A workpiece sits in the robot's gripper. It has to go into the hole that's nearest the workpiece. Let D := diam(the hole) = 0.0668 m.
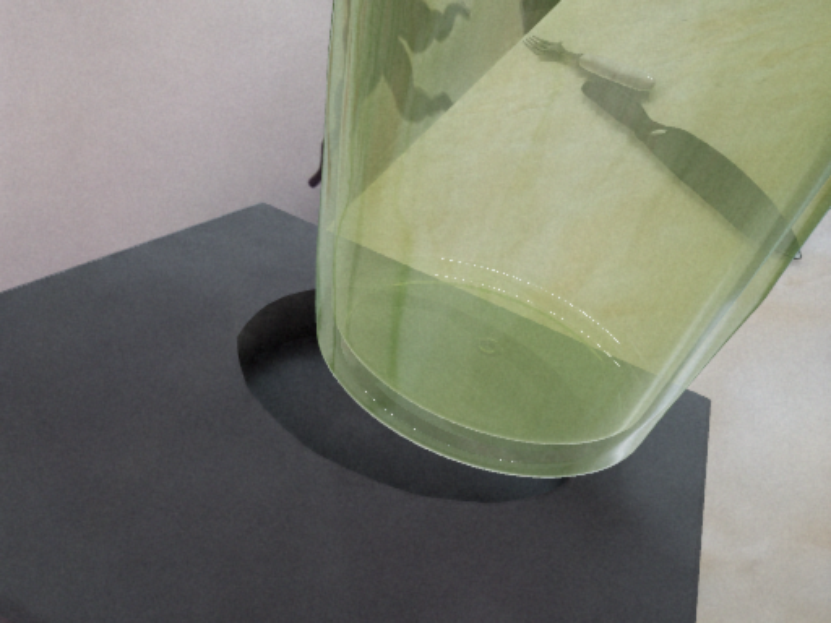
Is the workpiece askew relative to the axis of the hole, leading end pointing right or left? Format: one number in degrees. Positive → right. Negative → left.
1

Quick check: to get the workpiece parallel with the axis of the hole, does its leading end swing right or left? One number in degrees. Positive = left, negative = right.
1

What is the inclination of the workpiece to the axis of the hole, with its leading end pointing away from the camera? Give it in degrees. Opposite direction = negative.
4

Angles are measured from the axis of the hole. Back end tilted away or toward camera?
toward

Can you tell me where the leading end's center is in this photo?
[482, 360]

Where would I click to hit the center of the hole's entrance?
[418, 374]

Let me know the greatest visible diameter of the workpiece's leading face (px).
344 px

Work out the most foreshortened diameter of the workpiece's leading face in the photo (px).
184 px

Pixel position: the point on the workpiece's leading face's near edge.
[451, 466]

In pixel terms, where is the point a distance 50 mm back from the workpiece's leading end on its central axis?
[580, 95]

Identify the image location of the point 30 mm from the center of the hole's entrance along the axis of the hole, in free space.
[468, 229]

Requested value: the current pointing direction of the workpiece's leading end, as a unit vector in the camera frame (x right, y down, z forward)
[-0.25, 0.83, 0.50]

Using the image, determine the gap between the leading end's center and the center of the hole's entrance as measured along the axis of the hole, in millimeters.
6.8 mm

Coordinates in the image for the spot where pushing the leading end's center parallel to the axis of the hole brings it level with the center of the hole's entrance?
[470, 390]
